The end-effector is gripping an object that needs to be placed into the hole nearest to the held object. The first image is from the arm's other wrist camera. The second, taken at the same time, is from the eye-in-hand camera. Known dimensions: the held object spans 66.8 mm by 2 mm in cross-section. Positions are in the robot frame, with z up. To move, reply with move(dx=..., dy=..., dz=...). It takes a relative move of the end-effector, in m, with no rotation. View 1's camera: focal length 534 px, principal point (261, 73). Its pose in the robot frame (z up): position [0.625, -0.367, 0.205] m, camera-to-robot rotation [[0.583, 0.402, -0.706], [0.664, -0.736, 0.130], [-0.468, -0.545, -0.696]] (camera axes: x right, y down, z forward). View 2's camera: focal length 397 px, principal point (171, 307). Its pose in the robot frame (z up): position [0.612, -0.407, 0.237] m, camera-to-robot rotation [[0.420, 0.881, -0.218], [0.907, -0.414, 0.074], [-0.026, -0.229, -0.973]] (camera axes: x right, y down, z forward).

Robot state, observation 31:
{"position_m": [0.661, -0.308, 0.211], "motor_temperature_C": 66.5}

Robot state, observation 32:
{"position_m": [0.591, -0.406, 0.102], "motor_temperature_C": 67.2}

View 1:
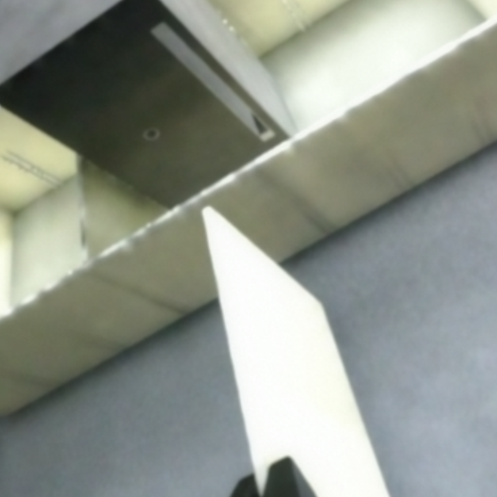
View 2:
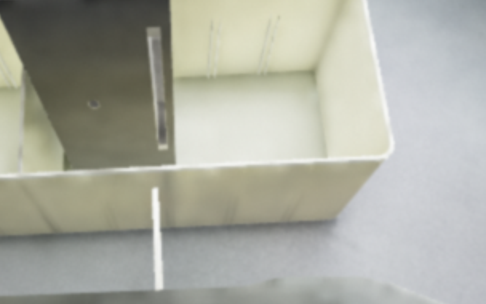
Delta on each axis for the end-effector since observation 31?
[-0.070, -0.098, -0.109]
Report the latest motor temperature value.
67.2 C
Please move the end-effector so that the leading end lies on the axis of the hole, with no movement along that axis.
move(dx=0.001, dy=0.003, dz=0.000)
